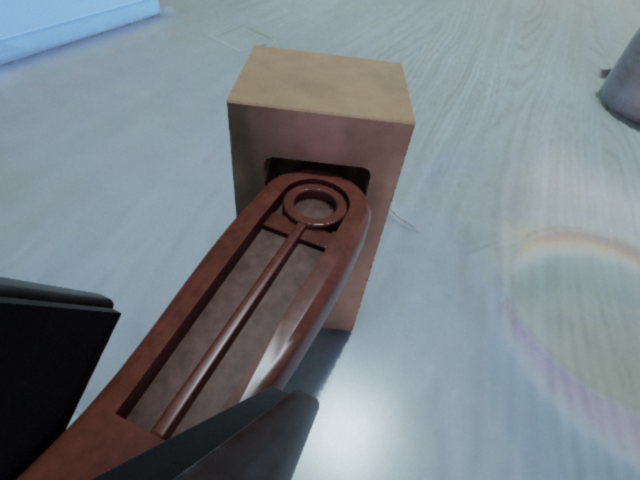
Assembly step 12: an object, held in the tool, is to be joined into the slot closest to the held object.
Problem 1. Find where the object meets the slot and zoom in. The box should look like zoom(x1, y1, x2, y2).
zoom(90, 90, 480, 480)
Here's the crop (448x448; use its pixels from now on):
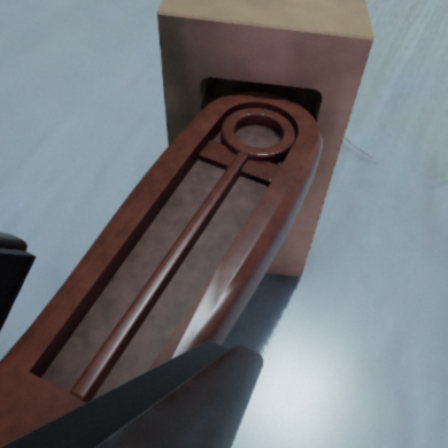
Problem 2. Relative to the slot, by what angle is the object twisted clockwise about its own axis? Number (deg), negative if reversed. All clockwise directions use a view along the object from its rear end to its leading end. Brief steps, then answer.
Across its leading end, its midline runs from (256, 102) to (303, 118)
Matched to the slot, that would run from (256, 102) to (303, 118)
So it's rolled about 0°
=> 0
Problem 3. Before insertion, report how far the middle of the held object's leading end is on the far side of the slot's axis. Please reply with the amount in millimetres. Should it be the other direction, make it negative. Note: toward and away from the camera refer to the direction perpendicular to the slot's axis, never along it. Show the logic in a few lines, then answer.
Leading end at (280, 110), slot at (260, 103)
Gap along the axis ≈ 1.6 mm
Pushed straight in, it lands at (280, 106)
Its miss has a component of 1.4 px to the far side
Scale that way ≈ 3.32 px/mm
Offset = 1.4 / 3.32 = 0.4 mm
=> 0.4
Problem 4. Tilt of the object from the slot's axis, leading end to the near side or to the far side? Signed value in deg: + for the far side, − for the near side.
1
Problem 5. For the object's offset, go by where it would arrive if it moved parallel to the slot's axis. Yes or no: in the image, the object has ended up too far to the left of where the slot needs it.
No
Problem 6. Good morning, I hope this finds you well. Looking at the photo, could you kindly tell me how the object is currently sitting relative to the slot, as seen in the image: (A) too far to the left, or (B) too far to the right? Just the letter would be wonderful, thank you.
B
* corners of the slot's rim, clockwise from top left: (200, 76), (324, 90), (315, 129), (200, 116)
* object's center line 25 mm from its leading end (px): (235, 176)
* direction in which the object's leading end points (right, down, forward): [0.39, -0.63, 0.67]
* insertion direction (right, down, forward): [0.06, -0.71, 0.70]
